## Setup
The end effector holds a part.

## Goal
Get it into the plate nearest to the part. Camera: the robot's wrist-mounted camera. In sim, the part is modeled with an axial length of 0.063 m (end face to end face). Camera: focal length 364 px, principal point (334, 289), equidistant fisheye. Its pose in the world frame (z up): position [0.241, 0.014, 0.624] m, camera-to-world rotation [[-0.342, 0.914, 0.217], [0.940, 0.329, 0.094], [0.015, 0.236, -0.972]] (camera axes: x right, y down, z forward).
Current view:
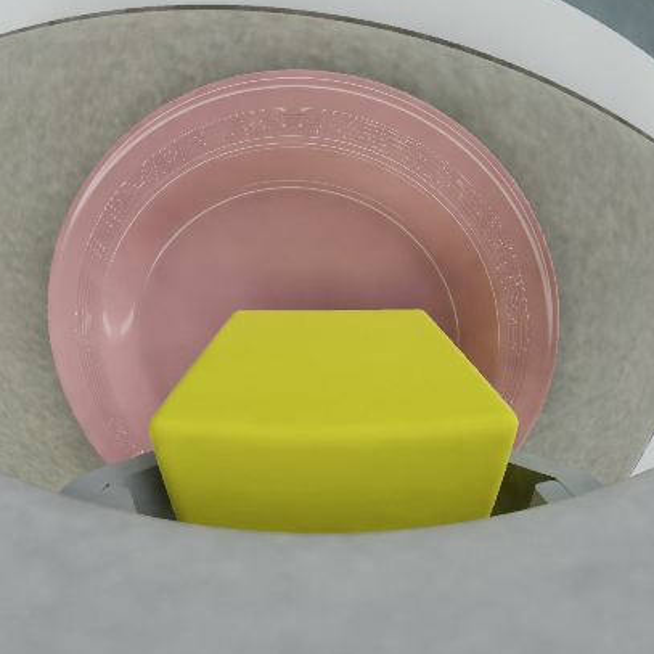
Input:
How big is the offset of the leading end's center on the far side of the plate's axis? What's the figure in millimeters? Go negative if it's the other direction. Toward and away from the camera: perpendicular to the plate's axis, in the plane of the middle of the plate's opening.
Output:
2.1
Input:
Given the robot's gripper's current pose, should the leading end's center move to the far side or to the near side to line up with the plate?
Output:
Near side
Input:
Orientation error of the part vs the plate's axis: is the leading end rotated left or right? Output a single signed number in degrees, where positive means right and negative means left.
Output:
-1
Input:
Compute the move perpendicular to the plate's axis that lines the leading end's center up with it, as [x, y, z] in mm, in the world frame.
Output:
[1.3, -14.8, 0.0]
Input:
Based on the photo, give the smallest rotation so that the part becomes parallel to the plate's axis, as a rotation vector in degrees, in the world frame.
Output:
[0, 1, 0]
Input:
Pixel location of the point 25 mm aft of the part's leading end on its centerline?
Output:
(331, 441)
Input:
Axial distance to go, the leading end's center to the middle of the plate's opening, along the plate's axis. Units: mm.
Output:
3.4 mm
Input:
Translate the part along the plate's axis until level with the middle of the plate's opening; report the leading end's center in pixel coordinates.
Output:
(329, 391)
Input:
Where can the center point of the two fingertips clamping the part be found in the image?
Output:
(331, 452)
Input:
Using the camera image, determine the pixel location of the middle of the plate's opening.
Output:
(286, 381)
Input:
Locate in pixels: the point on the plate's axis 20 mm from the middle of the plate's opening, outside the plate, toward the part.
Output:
(279, 413)
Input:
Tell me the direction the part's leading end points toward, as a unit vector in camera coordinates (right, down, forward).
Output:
[-0.03, -0.22, 0.97]
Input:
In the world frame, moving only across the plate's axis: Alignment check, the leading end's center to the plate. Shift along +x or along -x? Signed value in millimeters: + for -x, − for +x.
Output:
-1.3
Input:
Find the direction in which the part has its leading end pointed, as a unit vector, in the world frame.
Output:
[0.02, -0.01, -1.00]
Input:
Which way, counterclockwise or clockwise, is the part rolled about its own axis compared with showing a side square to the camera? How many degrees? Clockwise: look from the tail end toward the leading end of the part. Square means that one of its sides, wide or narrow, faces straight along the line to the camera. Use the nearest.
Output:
1 deg clockwise
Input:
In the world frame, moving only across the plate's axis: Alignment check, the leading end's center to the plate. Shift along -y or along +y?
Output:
-y
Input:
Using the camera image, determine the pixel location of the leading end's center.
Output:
(329, 396)
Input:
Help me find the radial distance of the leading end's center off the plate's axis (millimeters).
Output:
14.8
